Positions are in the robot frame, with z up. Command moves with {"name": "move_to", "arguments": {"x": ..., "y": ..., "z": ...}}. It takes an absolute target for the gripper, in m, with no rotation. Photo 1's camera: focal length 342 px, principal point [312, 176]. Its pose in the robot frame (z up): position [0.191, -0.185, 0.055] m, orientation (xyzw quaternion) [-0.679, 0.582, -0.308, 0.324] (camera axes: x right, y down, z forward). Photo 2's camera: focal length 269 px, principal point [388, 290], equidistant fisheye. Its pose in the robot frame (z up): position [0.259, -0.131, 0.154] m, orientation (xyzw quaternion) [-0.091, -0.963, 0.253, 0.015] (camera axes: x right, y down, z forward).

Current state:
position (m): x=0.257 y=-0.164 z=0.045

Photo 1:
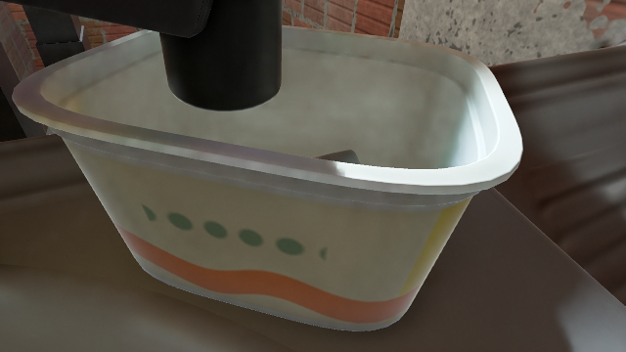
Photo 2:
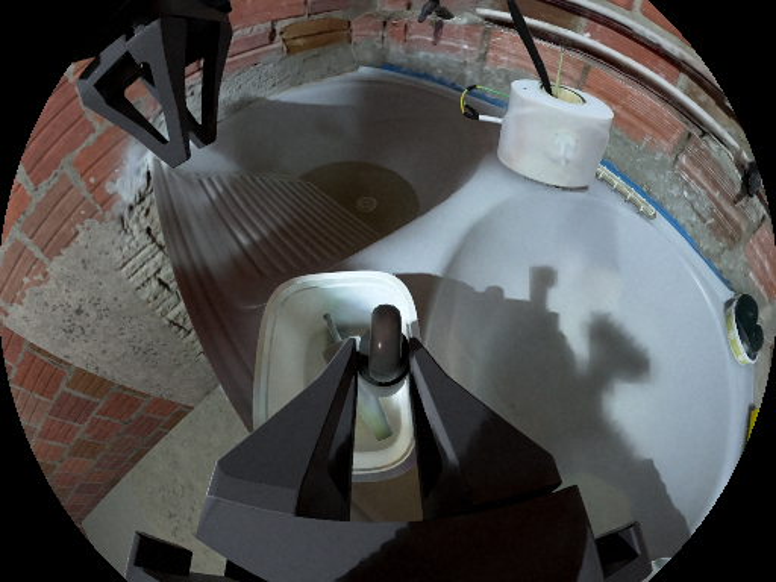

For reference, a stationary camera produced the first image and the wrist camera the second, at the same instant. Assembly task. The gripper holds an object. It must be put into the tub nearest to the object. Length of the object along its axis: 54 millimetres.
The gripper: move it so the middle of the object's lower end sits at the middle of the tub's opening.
{"name": "move_to", "arguments": {"x": 0.280, "y": -0.172, "z": 0.041}}
